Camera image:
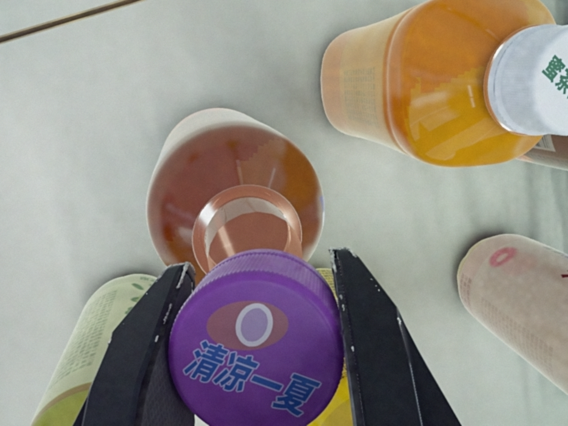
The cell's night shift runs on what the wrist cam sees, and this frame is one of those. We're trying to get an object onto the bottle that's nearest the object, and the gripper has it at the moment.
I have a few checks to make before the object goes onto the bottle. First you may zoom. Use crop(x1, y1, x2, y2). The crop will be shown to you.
crop(110, 96, 440, 426)
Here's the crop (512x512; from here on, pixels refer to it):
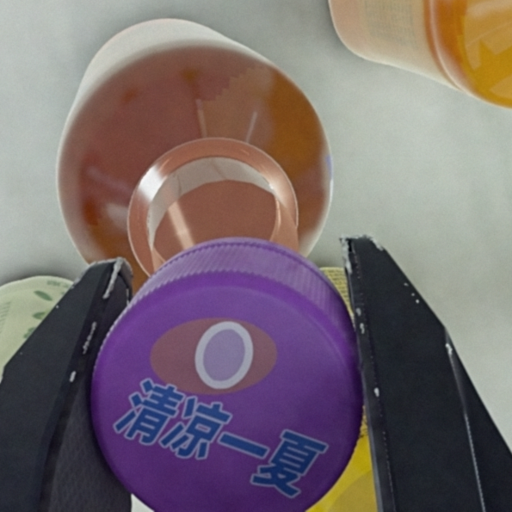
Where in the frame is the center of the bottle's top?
(226,251)
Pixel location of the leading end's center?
(240,350)
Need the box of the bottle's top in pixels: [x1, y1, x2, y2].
[152, 180, 298, 319]
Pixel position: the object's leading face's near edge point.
(206,241)
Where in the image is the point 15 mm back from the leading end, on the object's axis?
(227,397)
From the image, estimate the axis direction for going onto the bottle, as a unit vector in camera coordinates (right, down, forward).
[-0.18, -0.25, 0.95]
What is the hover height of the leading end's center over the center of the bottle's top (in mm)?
29.6 mm
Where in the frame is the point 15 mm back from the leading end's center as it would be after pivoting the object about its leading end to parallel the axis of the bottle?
(260,413)
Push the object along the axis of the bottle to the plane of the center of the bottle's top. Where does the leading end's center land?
(213,267)
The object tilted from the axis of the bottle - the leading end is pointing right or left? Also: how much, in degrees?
right, 10.6°
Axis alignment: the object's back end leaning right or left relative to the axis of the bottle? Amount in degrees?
left, 10.6°
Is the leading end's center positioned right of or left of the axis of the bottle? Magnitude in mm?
left, 2.8 mm
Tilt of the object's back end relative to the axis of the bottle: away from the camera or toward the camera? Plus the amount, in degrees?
toward, 11.4°
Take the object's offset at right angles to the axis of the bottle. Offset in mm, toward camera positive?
-1.9 mm
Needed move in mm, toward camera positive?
1.9 mm
